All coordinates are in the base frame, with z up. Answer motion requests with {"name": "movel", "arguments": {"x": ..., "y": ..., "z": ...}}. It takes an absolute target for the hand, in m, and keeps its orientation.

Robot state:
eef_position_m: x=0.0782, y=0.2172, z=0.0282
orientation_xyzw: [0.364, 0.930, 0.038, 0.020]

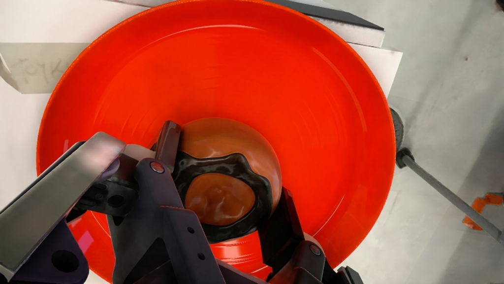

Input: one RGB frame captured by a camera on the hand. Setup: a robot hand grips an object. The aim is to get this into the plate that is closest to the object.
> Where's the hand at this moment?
x=0.0782, y=0.2172, z=0.0282

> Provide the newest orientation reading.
[0.364, 0.930, 0.038, 0.020]
